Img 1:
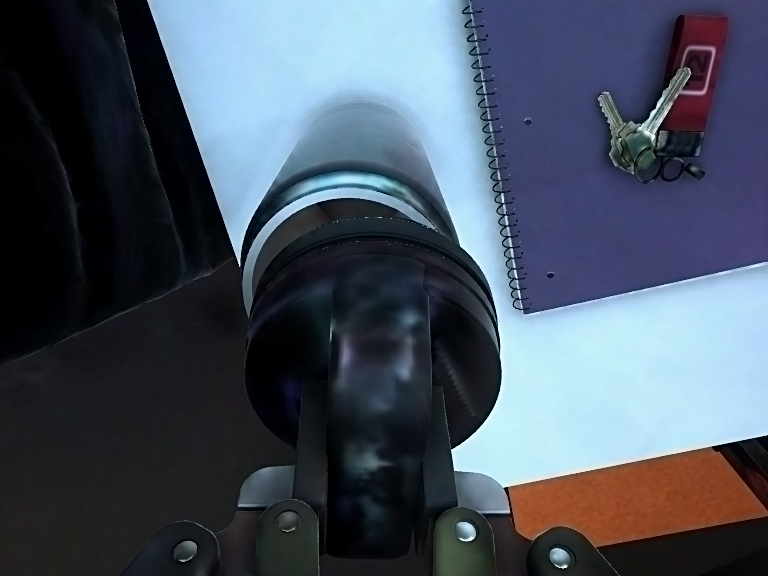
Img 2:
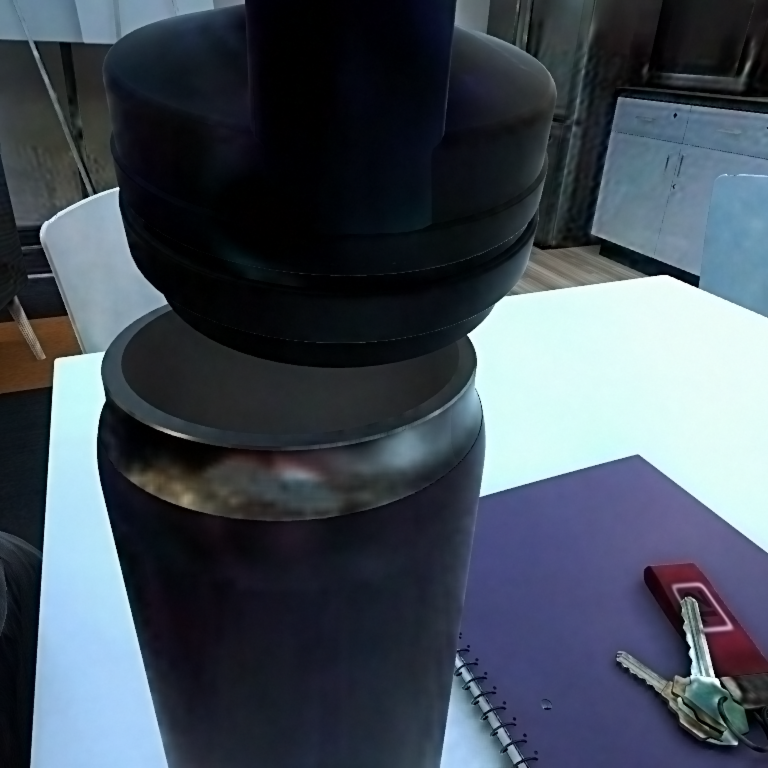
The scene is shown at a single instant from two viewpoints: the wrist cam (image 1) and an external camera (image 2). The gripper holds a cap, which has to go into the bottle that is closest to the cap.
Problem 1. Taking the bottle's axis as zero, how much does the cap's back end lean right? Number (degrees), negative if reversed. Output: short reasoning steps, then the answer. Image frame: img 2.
Leading end at x=334, y=258
30 mm back along its center line: x=336, y=107
If it were straight, that would be at x=333, y=99
The difference has a component of 1.3 px right
At about 5.61 px/mm, that's 1.3 / 5.61 = 0.2 mm
Its back end leans asin(0.2 / 30) = 0° that way
=> 0
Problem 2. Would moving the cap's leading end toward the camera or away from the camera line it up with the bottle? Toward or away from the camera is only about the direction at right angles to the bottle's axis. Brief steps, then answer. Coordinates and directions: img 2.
Img 2: leading end at x=334, y=258, bottle at x=295, y=343
Img 1: leading end at x=373, y=306, bottle at x=350, y=292
Let g be the gap along the axis, d the offset away from img 2's camera, and s the offset to the right in img 2
s ≈ 8.3 mm
In img 2 it looks 17.3 mm out along the axis: 0.9 g + 0.43 d - 0.01 s = 17.3
In img 1 it looks 3.7 mm out along the axis: 0.4 g - 0.92 d - 0.02 s = 3.7
Solving: g = 17.7 mm, d = 3.5 mm
=> Toward
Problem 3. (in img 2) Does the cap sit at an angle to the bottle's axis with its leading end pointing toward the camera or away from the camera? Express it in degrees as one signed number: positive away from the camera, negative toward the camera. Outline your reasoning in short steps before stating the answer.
If it were straight, the cap would be seen about 72° from end-on
It's seen about 59° from end-on
Its back end leans 72 - 59 = 13° toward the camera, so its leading end points away from the camera
=> 13
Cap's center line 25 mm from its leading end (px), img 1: x=373, y=357
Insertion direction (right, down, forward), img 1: [-0.02, -0.39, 0.92]
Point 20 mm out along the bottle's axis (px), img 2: x=292, y=252
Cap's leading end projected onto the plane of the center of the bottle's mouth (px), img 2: x=334, y=335
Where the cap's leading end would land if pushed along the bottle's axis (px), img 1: x=373, y=285
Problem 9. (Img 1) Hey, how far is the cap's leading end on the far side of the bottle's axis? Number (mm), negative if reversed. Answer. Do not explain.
-3.3
